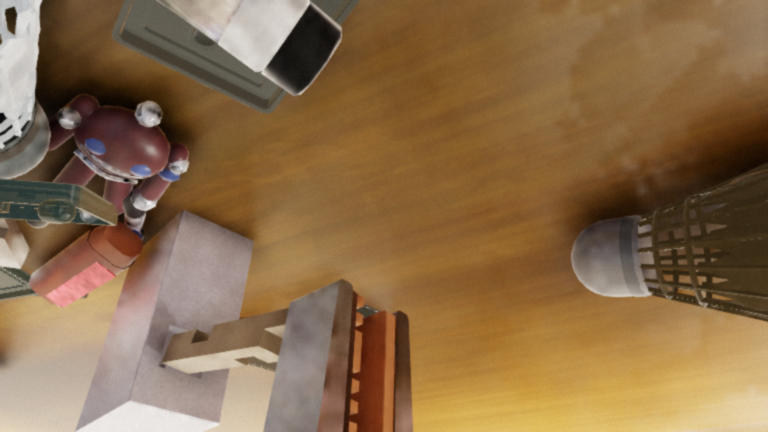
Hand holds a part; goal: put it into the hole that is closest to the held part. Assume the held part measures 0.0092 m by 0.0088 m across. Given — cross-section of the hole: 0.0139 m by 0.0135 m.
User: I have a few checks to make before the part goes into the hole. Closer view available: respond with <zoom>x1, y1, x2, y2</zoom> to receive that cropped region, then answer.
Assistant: <zoom>80, 272, 240, 432</zoom>
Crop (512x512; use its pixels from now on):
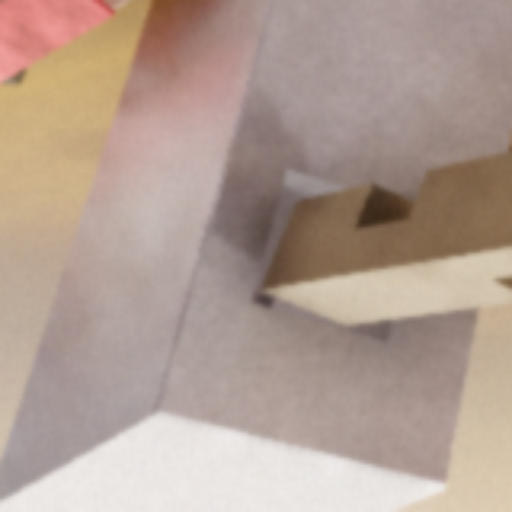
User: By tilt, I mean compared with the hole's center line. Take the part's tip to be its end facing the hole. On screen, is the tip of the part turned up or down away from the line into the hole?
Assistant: up
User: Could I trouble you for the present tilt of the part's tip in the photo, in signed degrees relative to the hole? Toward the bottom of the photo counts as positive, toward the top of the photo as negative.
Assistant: -10°
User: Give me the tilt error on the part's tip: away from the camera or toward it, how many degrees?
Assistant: Away from the camera, 4°
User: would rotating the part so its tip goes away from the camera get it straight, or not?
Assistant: no
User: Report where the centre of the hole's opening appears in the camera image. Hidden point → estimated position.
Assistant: [337, 255]
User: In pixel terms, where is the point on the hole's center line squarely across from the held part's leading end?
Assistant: [347, 249]
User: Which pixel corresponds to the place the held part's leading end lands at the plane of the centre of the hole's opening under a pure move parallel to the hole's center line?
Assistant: [311, 269]
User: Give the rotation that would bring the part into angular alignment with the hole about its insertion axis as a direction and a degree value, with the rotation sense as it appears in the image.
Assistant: anticlockwise 4 deg
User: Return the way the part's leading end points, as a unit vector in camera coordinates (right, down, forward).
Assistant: [-0.71, 0.24, 0.66]
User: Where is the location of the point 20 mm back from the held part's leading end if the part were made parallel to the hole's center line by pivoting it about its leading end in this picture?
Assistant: [424, 200]
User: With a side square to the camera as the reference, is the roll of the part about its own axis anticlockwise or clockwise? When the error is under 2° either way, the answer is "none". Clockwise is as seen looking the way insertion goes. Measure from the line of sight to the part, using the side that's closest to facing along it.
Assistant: clockwise
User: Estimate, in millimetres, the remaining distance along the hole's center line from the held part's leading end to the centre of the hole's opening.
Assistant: 2.1 mm
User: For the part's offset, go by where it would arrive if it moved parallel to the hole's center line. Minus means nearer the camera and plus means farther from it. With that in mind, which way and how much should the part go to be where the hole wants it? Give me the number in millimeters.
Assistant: +3.0 mm
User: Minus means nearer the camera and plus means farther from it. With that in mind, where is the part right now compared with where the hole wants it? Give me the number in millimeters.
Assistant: -3.0 mm
